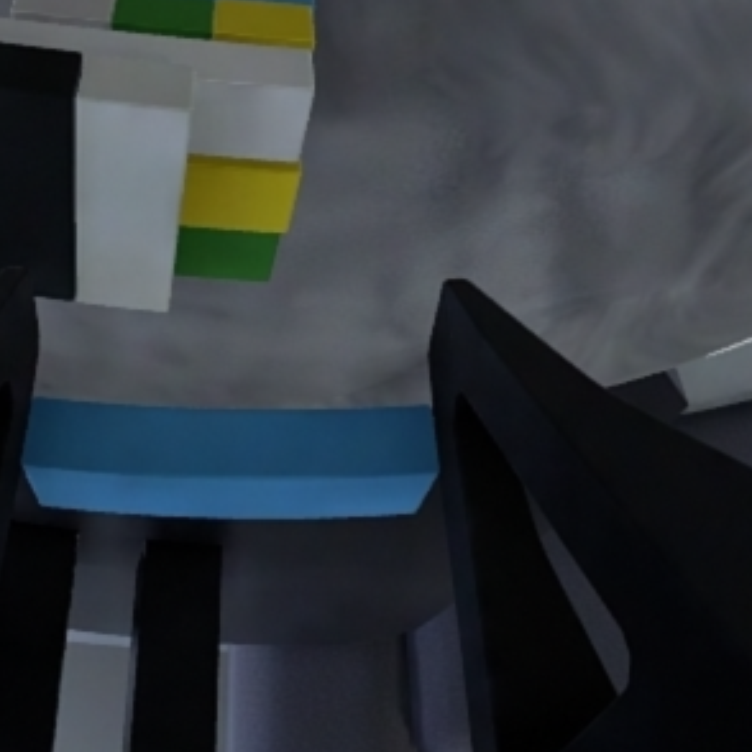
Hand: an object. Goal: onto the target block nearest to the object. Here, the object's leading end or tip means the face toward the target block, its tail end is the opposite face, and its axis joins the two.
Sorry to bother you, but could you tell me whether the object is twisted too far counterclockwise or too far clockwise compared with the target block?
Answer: Counterclockwise

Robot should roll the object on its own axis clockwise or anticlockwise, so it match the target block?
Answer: clockwise

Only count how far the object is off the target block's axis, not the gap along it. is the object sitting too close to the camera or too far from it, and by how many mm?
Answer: too close to the camera, 2 mm

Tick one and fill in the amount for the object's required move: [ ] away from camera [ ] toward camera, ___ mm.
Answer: Away from camera, 2 mm

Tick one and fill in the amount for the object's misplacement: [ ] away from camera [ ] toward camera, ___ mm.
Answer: Toward camera, 2 mm
